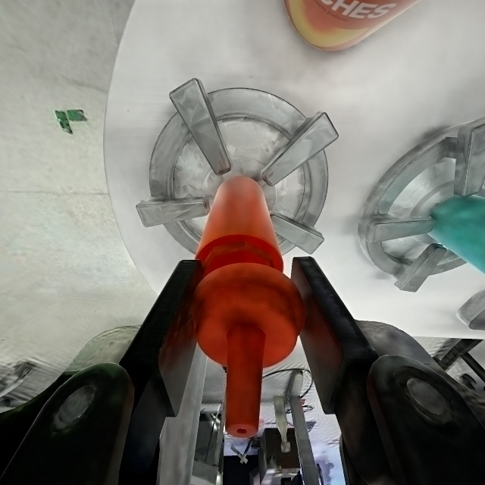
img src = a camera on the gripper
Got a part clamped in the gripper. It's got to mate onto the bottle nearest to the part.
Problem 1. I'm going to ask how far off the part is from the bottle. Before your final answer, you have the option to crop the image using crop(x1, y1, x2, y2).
crop(90, 180, 370, 460)
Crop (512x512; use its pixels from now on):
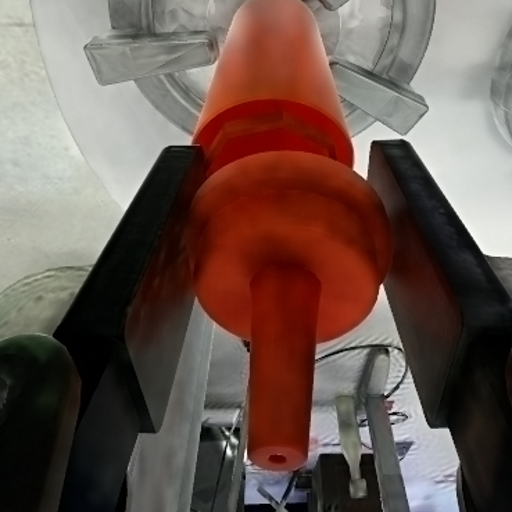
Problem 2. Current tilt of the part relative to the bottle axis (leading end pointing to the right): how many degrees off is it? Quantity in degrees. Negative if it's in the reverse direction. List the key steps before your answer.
Leading end at x=286, y=232
30 mm back along its center line: x=287, y=448
If it were straight, that would be at x=297, y=463
The difference has a component of 10.5 px to the left
At about 9.63 px/mm, that's 10.5 / 9.63 = 1.1 mm
Its tail end leans asin(1.1 / 30) = 2° that way, so its leading end points to the right
Final answer: 2
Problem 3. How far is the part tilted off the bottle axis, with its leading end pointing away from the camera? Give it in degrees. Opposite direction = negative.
7
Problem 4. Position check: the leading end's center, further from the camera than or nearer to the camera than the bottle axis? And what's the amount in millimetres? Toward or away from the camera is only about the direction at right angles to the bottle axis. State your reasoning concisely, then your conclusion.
Leading end at x=286, y=232, bottle at x=271, y=181
Gap along the axis ≈ 11.5 mm
Pushed straight on, it lands at x=284, y=187
Its miss has a component of 6.5 px further from the camera
Scale that way ≈ 3.62 px/mm
Offset = 6.5 / 3.62 = 1.8 mm
Final answer: Further, 1.8 mm
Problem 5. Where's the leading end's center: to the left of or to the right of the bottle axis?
Right
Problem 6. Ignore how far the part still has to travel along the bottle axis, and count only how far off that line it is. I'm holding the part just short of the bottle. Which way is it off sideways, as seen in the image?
Right.
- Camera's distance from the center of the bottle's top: 7.3 cm
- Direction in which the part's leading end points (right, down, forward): [0.02, -0.42, 0.91]
